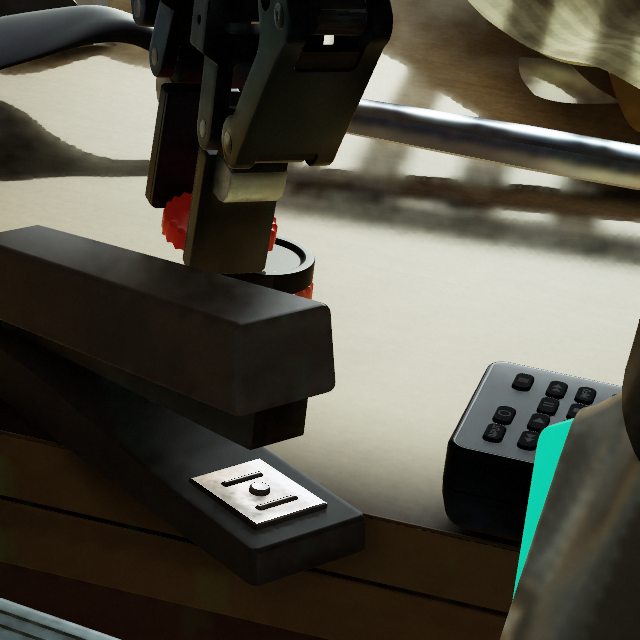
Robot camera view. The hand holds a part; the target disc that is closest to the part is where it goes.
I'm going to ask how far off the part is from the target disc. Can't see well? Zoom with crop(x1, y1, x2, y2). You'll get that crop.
crop(40, 40, 350, 350)
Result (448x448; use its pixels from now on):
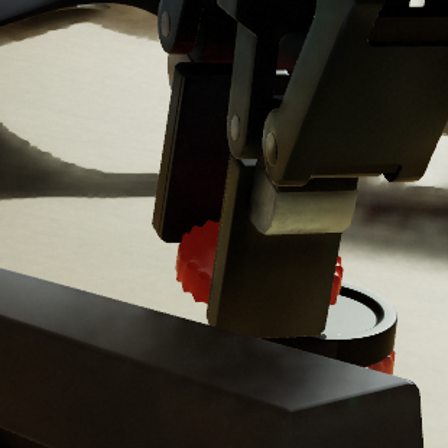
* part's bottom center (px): (257, 284)
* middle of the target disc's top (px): (316, 307)
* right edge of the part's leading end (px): (339, 296)
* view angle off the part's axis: 62 deg
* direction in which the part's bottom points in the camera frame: [-0.15, 0.85, 0.50]
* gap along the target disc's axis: 5.7 mm
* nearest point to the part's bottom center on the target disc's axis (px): (319, 280)
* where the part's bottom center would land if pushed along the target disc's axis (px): (254, 311)
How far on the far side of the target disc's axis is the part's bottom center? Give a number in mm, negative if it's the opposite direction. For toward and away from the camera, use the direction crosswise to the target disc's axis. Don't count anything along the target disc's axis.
-5.4
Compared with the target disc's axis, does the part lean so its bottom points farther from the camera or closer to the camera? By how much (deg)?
farther, 6 deg
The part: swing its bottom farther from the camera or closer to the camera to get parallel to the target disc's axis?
closer
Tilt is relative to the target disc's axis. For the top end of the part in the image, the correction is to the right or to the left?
left
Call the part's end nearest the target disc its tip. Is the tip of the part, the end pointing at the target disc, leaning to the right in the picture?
No
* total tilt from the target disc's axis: 7 deg
